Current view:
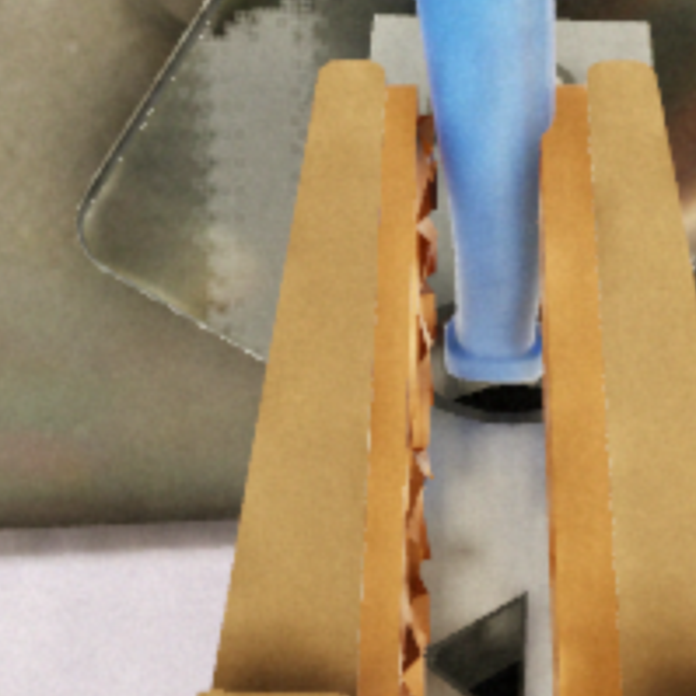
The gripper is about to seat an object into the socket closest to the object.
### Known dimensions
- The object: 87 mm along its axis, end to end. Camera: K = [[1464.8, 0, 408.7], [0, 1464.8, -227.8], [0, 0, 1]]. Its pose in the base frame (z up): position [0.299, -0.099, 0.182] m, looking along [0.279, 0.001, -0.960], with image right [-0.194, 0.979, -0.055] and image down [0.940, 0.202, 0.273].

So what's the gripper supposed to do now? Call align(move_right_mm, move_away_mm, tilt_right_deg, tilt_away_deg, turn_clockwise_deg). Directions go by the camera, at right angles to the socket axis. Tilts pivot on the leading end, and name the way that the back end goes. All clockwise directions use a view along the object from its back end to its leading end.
align(0.3, 1.7, 0, -2, 0)
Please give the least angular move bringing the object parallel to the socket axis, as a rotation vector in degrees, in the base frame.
[0, 2, 0]
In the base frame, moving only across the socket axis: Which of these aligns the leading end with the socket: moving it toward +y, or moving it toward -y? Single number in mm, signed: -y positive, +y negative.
0
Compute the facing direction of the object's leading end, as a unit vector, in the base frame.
[0.83, 0.20, -0.53]
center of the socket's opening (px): (497, 353)
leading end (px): (495, 372)
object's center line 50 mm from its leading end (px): (481, 67)
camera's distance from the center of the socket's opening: 13.7 cm
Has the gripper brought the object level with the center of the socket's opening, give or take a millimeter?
yes
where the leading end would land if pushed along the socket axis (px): (495, 374)
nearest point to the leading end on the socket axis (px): (497, 352)
